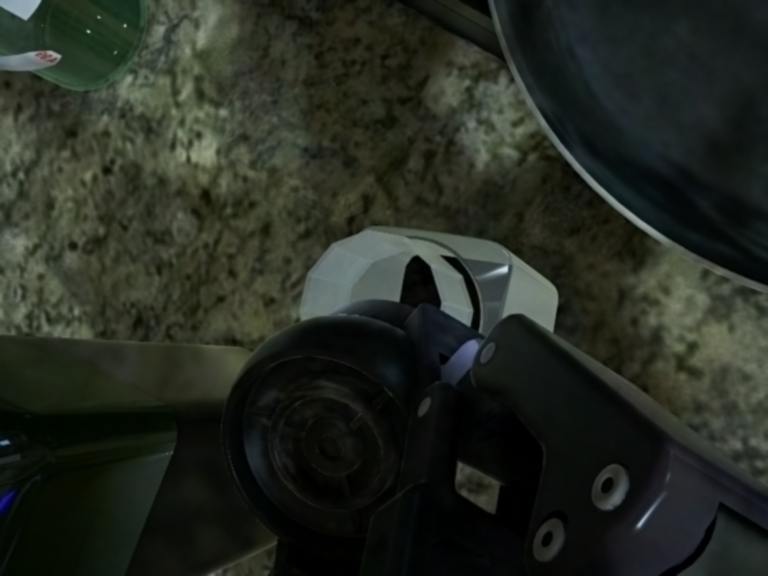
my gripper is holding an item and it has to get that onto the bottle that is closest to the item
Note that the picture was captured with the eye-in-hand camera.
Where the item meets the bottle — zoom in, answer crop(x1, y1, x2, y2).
crop(100, 106, 570, 576)
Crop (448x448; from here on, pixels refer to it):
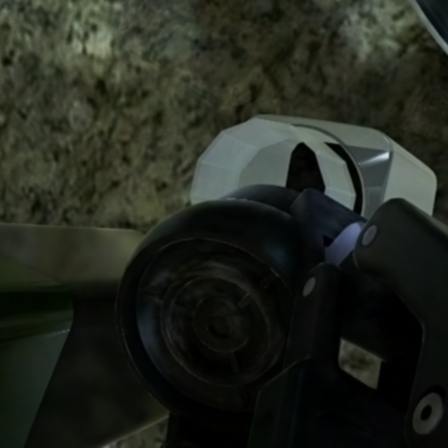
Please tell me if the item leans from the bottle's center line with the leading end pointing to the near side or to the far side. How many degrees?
near side, 1°
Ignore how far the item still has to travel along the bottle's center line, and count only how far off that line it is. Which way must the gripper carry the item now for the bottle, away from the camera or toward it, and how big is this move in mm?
Away from the camera, 9.0 mm.
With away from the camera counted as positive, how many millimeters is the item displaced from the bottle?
-9.0 mm
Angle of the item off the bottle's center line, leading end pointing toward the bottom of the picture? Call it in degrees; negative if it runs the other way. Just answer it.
-20
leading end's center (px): (271, 271)
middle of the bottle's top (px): (258, 191)
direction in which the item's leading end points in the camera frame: [0.33, -0.24, 0.91]
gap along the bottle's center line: 10.2 mm
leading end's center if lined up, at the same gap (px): (245, 188)
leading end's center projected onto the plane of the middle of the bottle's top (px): (283, 270)
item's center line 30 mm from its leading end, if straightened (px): (229, 273)
